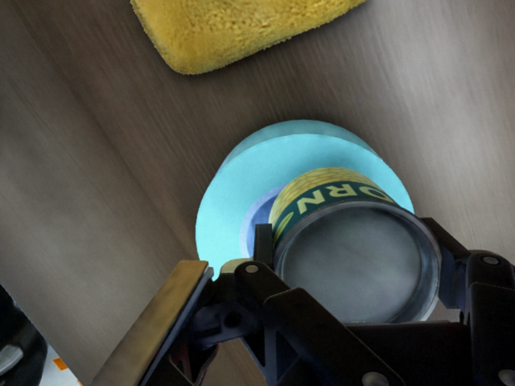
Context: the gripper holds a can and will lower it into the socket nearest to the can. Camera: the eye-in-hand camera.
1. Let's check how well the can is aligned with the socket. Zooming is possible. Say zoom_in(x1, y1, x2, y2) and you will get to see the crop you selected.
zoom_in(120, 40, 400, 320)
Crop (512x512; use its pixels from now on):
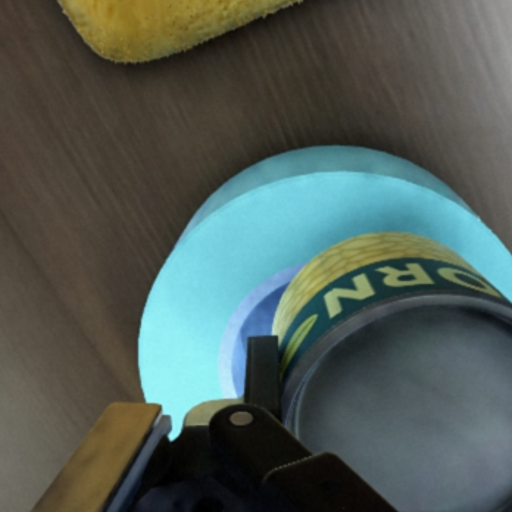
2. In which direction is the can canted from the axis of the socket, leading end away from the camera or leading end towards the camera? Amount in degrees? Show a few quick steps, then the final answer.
Leading end at (382, 339)
50 mm back along its center line: (424, 429)
If it were straight, that would be at (408, 438)
The difference has a component of 7.0 px towards the camera
At about 3.99 px/mm, that's 7.0 / 3.99 = 1.8 mm
Its rear end leans asin(1.8 / 50) = 2° that way, so its leading end points away from the camera
=> Away, 2°
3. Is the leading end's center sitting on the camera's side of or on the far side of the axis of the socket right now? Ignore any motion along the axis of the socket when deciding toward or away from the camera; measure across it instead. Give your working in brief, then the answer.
Leading end at (382, 339), socket at (335, 370)
Gap along the axis ≈ 19.7 mm
Pushed straight in, it lands at (376, 312)
Its miss has a component of 50.9 px towards the camera
Scale that way ≈ 2.85 px/mm
Offset = 50.9 / 2.85 = 17.9 mm
=> Camera's side
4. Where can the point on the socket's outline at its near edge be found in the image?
(318, 273)
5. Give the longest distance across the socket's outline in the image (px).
210 px
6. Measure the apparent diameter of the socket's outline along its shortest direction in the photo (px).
186 px
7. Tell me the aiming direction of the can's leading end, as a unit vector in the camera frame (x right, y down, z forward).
[0.01, -0.30, 0.95]
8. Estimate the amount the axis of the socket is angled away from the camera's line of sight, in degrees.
28°
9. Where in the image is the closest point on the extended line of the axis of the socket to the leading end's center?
(338, 401)
